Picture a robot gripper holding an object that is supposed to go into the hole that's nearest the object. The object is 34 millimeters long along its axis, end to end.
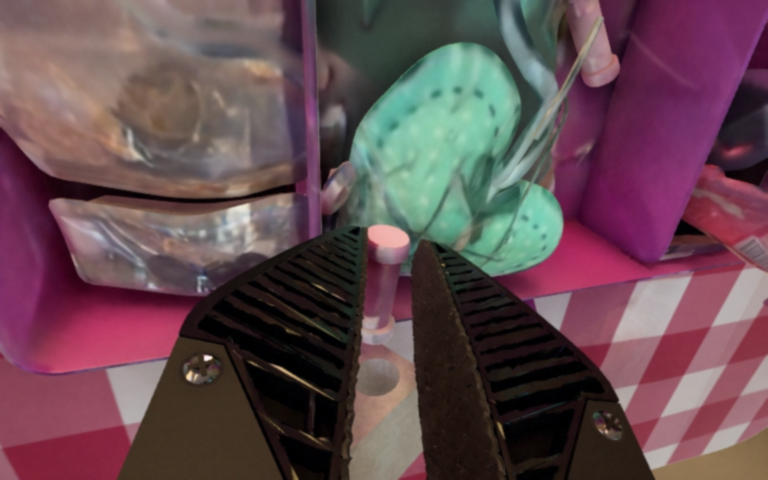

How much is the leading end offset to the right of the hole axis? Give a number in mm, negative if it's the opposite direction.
0
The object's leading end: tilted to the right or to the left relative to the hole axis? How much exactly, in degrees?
left, 12°
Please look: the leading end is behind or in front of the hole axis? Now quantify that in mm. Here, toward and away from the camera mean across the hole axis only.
behind, 3 mm
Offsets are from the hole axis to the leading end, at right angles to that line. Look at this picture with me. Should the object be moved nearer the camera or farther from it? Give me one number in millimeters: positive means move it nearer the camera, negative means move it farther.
+3 mm
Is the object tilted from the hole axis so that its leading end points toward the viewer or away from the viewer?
away
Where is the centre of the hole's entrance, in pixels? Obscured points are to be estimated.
[375, 376]
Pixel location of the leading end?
[372, 331]
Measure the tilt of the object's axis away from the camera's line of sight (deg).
48°
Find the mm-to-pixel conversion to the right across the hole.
3.2
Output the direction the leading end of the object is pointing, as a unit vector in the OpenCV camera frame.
[-0.18, 0.85, 0.50]
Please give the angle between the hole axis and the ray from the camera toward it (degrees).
42°
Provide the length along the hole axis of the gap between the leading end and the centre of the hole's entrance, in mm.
16 mm
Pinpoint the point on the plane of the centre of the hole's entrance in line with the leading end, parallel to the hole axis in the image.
[374, 369]
